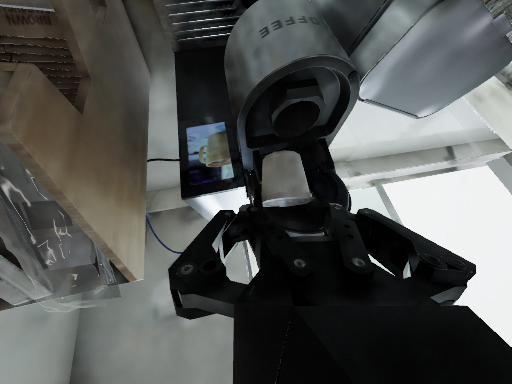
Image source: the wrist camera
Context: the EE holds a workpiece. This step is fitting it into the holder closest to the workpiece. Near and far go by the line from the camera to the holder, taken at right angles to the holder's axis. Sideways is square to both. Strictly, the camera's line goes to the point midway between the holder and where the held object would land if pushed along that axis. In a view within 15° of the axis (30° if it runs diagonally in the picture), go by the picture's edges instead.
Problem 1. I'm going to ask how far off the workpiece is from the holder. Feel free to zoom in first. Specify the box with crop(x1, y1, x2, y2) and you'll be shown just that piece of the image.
crop(200, 60, 370, 230)
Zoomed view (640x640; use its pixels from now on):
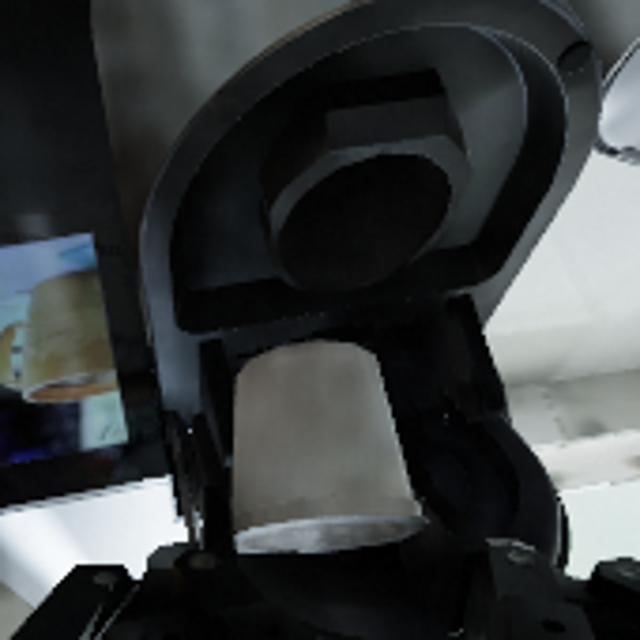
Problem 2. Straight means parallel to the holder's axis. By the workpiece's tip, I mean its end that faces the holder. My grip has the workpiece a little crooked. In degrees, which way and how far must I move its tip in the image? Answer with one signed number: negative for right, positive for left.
11°
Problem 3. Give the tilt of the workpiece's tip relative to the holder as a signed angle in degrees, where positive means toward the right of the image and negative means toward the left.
+11°
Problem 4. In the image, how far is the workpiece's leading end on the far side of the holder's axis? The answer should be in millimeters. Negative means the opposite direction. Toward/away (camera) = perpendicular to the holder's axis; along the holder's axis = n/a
+4
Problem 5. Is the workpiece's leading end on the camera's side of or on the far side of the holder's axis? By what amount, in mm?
Far side, 4 mm
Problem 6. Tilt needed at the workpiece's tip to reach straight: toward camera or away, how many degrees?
Away, 5°
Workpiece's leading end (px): (306, 371)
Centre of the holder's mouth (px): (362, 226)
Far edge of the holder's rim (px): (374, 277)
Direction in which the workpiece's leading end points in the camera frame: [-0.07, -0.97, 0.23]
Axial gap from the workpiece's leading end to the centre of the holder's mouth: 32 mm
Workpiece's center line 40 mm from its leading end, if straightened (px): (349, 510)
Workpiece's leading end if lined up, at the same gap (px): (401, 325)
